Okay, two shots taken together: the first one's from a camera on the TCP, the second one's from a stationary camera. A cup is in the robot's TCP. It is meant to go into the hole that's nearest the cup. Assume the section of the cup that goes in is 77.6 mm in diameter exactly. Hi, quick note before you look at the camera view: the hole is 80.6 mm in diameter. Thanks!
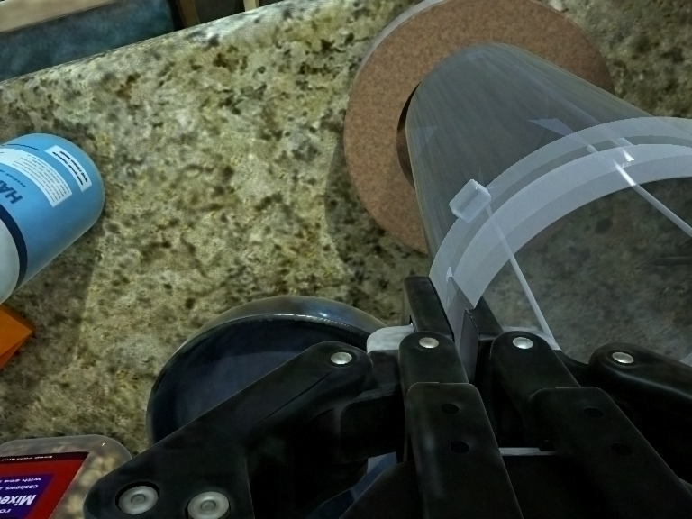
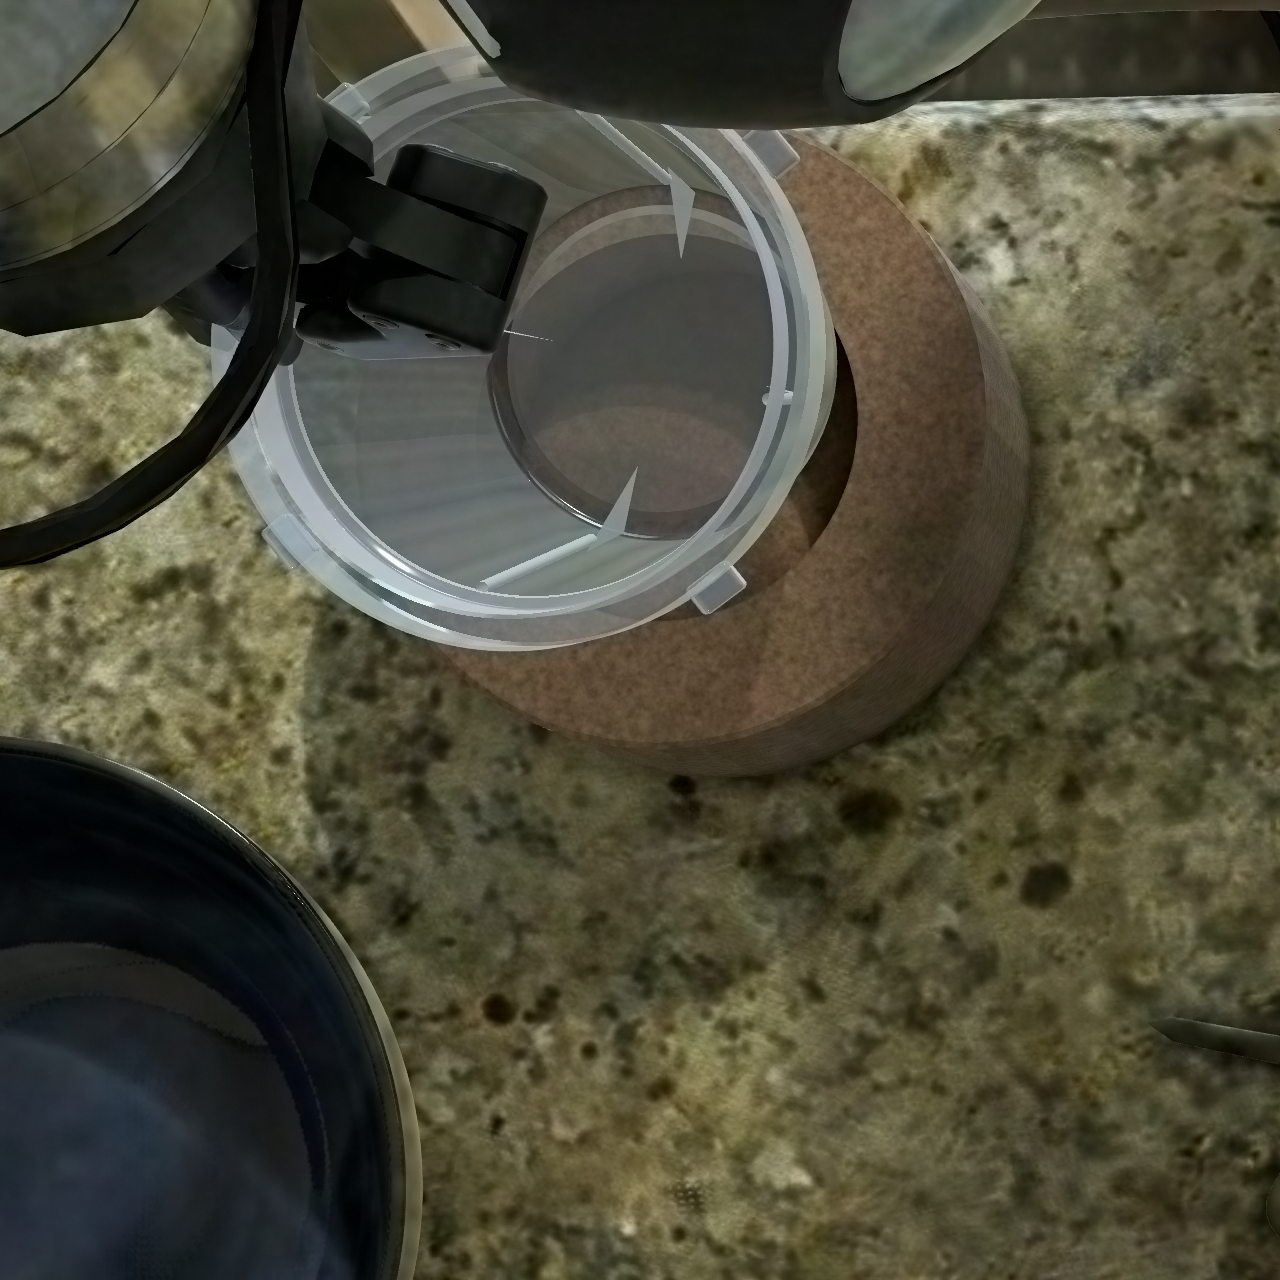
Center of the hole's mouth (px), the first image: [478, 138]
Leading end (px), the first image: [480, 120]
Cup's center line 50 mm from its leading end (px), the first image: [511, 163]
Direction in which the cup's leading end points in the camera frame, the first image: [-0.07, -0.54, 0.84]
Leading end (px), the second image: [662, 363]
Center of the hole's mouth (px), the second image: [664, 426]
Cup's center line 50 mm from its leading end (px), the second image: [619, 358]
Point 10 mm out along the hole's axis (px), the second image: [653, 417]
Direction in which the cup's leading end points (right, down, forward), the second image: [0.17, -0.04, 0.98]
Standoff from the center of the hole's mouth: 10.3 mm
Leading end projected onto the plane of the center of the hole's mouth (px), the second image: [673, 373]
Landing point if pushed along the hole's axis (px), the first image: [477, 116]
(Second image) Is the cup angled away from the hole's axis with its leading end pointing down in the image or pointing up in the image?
Up
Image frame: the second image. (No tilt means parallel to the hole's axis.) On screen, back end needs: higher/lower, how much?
Higher, 9.9°
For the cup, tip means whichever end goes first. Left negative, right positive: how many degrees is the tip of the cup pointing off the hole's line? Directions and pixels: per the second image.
-3.8°
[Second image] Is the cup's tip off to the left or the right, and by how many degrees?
The left, 3.8°
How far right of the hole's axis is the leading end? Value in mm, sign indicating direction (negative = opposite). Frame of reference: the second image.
2.0
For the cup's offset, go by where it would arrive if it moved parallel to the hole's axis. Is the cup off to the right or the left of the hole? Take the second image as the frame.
It's off to the right.
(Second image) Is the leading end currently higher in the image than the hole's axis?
Yes
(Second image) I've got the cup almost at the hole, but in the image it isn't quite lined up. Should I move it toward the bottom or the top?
bottom
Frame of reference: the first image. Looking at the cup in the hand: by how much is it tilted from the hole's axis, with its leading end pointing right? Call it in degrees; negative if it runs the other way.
-6.5
